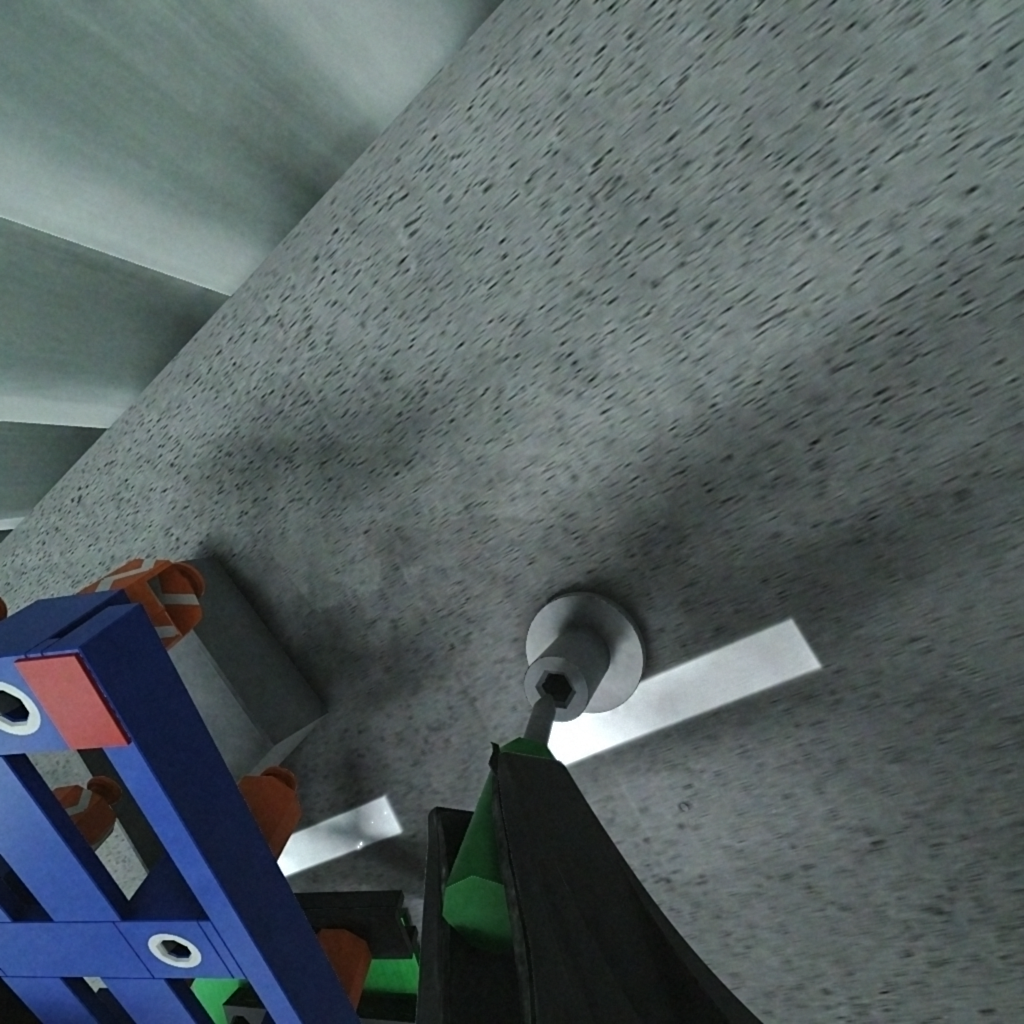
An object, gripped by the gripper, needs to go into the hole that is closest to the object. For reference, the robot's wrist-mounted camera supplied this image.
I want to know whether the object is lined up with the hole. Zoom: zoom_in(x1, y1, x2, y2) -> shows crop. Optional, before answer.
zoom_in(480, 660, 590, 770)
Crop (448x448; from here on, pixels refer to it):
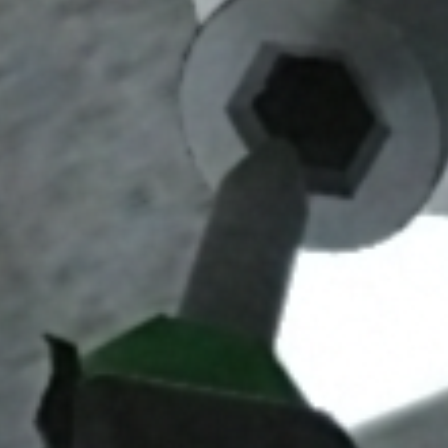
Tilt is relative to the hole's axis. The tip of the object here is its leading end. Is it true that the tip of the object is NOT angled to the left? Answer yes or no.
no
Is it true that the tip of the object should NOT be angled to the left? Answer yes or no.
yes
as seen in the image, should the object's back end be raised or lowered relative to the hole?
it should be raised.
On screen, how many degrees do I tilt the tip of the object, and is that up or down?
7°, down
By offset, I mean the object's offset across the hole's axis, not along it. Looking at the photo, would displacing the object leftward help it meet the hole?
No
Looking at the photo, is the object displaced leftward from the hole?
Yes
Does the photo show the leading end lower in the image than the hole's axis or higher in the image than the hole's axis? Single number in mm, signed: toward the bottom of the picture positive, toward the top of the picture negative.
0
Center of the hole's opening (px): (307, 119)
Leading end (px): (276, 153)
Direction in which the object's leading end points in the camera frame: [0.22, -0.21, 0.95]
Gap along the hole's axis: 6 mm
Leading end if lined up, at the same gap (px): (284, 150)
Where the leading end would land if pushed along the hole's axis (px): (300, 123)
